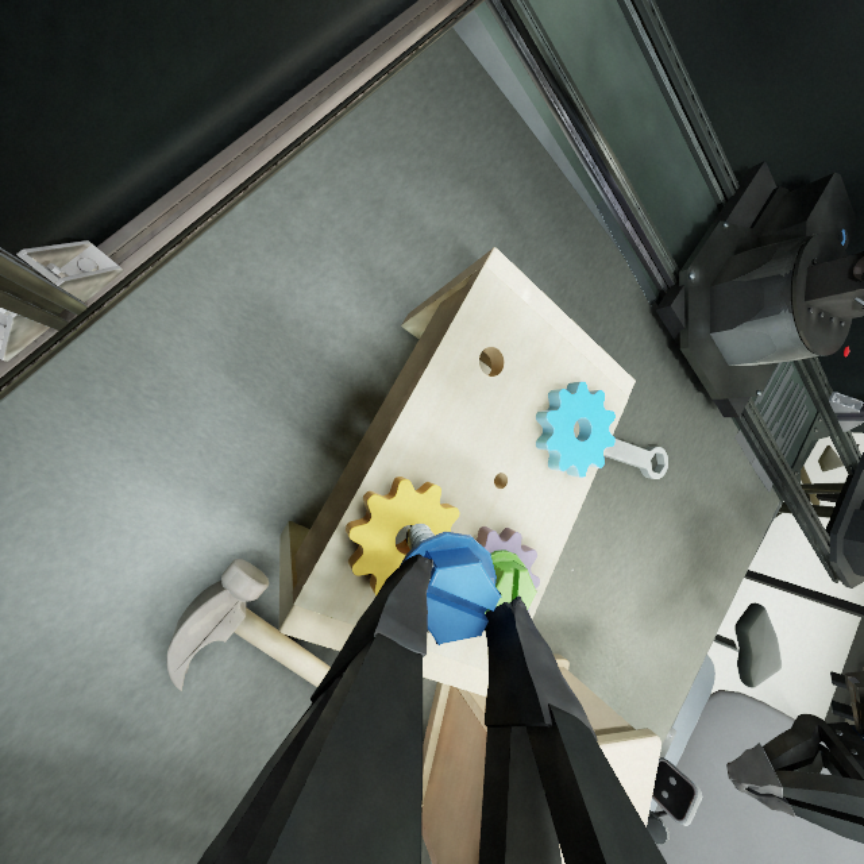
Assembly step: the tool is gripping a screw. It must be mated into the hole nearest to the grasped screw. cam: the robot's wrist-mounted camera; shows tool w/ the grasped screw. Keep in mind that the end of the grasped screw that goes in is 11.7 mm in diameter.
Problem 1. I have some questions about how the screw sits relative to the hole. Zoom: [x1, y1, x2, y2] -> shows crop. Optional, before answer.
[370, 440, 510, 580]
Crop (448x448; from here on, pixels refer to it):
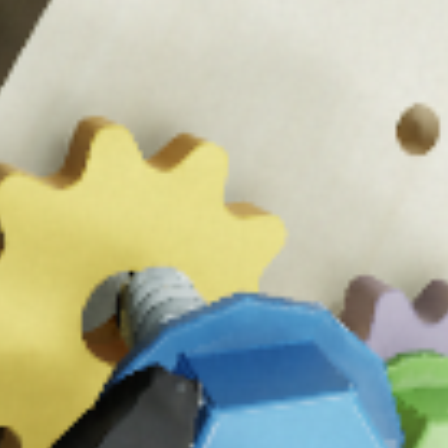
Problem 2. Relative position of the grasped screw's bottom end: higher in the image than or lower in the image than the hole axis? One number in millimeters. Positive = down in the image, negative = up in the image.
-2.1
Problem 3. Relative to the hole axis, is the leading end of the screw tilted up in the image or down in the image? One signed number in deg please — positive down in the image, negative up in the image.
-3
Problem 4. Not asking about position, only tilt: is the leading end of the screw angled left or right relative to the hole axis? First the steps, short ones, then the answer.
Leading end at (152, 303)
30 mm back along its center line: (208, 397)
If it were straight, that would be at (247, 380)
The difference has a component of 37.9 px left
At about 7.93 px/mm, that's 37.9 / 7.93 = 4.8 mm
Its back end leans asin(4.8 / 30) = 9° that way, so its leading end points right
=> right
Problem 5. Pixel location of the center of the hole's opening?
(126, 318)
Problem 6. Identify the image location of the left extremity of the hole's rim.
(80, 324)
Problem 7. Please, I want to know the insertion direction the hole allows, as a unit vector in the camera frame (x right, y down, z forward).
[-0.41, -0.03, 0.91]
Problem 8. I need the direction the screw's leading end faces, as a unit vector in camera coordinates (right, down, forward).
[-0.26, -0.08, 0.96]
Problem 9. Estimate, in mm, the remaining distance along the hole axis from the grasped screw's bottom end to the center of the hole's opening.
1.6 mm
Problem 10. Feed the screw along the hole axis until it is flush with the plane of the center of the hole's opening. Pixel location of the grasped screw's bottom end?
(148, 300)
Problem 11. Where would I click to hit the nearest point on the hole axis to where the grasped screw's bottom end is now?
(130, 321)
